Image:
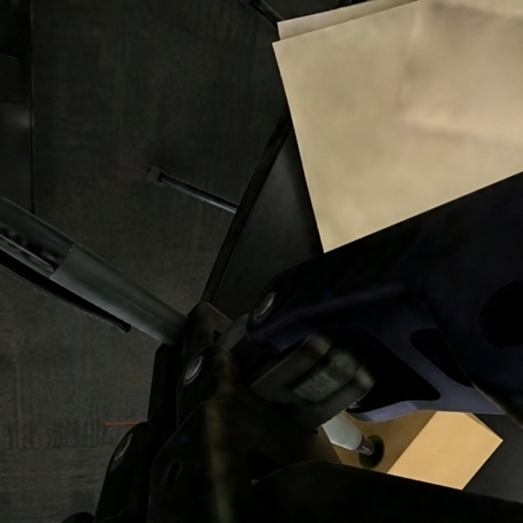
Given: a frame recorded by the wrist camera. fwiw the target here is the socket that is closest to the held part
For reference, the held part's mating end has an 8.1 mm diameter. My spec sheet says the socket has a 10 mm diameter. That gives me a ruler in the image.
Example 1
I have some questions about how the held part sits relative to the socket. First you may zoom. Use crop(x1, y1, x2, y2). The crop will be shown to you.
crop(310, 390, 410, 490)
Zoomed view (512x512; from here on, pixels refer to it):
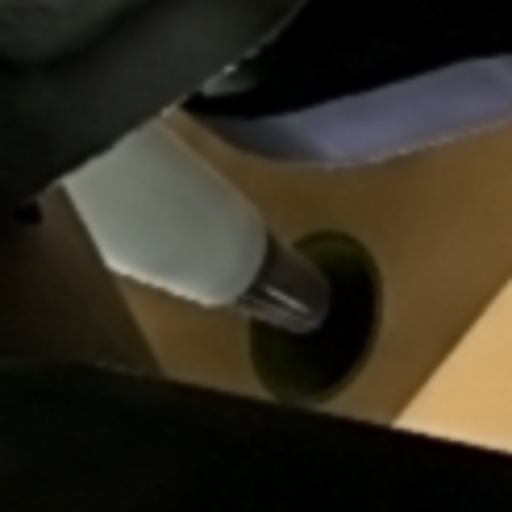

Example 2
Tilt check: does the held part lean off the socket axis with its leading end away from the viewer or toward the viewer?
away

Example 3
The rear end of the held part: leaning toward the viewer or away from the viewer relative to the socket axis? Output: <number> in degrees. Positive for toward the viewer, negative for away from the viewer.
+2

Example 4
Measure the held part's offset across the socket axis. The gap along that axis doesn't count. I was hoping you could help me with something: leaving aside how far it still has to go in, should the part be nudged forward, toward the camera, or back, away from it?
back

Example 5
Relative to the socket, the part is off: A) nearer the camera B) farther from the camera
A

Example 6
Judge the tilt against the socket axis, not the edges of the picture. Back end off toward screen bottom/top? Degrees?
Toward screen top, 2°

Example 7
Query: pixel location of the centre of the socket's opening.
(314, 317)

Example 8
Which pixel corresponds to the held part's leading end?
(308, 303)

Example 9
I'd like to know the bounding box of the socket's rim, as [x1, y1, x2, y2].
[256, 241, 374, 395]

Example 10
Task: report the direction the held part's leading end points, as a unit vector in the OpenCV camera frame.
[0.73, 0.56, 0.39]

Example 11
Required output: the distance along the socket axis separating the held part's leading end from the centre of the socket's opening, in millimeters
2.5 mm

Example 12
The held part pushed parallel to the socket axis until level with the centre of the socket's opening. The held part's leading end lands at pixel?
(335, 318)

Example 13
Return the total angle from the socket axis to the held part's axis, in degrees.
3 deg
